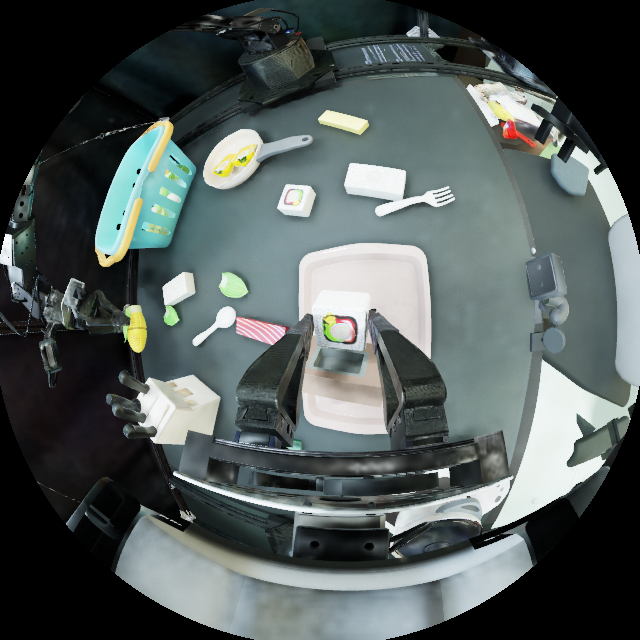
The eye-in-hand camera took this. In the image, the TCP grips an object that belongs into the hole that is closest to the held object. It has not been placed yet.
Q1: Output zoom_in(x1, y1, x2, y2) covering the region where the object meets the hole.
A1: zoom_in(250, 260, 390, 400)
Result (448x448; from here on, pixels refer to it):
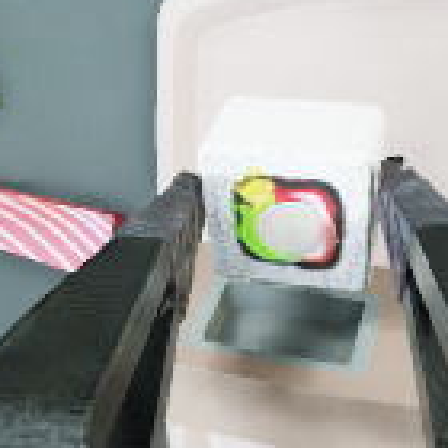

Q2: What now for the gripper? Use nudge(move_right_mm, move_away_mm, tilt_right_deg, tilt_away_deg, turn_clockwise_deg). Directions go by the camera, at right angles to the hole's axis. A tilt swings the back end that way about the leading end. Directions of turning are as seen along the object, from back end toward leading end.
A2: nudge(-3.5, 1.5, 0, -1, 2)

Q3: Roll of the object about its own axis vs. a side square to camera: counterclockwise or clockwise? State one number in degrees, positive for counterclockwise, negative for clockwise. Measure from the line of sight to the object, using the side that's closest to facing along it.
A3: -11

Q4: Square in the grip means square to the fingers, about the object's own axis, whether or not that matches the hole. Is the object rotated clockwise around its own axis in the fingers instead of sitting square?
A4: yes
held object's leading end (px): (297, 259)
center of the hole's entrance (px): (285, 320)
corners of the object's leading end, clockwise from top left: (236, 224), (375, 240), (365, 297), (214, 278)
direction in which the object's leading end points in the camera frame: [0.07, 0.81, 0.58]
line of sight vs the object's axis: 49 degrees
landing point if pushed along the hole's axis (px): (298, 324)
